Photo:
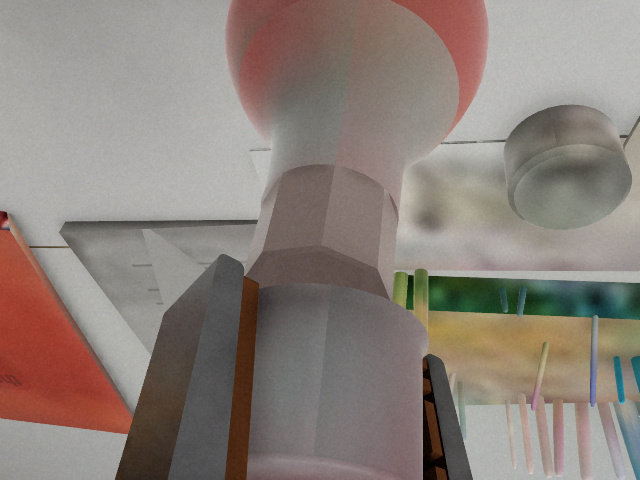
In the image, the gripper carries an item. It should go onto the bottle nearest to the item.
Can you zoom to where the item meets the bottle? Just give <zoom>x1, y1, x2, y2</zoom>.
<zoom>140, 90, 530, 480</zoom>
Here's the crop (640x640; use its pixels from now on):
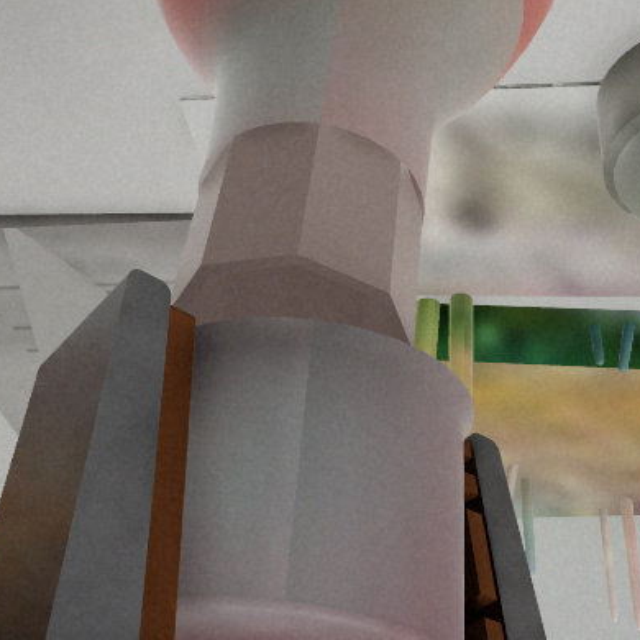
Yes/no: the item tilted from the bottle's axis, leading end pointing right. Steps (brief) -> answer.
Leading end at [300, 408]
10 mm back along its center line: [289, 513]
If it were straight, that would be at [285, 509]
The difference has a component of 4.9 px right
At about 11.65 px/mm, that's 4.9 / 11.65 = 0.4 mm
Its rear end leans asin(0.4 / 10) = 2° that way, so its leading end points left
Answer: No
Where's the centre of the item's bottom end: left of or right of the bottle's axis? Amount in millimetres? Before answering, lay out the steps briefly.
Leading end at [300, 408], bottle at [288, 334]
Gap along the axis ≈ 8.2 mm
Pushed straight on, it lands at [311, 336]
Its miss has a component of 23.0 px right
Scale that way ≈ 10.2 px/mm
Offset = 23.0 / 10.2 = 2.3 mm
Answer: 2.3 mm right
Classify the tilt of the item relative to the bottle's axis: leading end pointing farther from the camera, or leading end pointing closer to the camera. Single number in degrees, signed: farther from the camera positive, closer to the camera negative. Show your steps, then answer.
Leading end at [300, 408]
10 mm back along its center line: [289, 513]
If it were straight, that would be at [285, 509]
The difference has a component of 4.0 px farther from the camera
At about 5.11 px/mm, that's 4.0 / 5.11 = 0.8 mm
Its rear end leans asin(0.8 / 10) = 5° that way, so its leading end points closer to the camera
Answer: -5
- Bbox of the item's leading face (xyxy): [131, 316, 474, 477]
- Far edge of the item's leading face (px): [288, 474]
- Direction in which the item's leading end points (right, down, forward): [0.10, -0.80, 0.59]
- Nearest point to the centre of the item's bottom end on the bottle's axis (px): [276, 406]
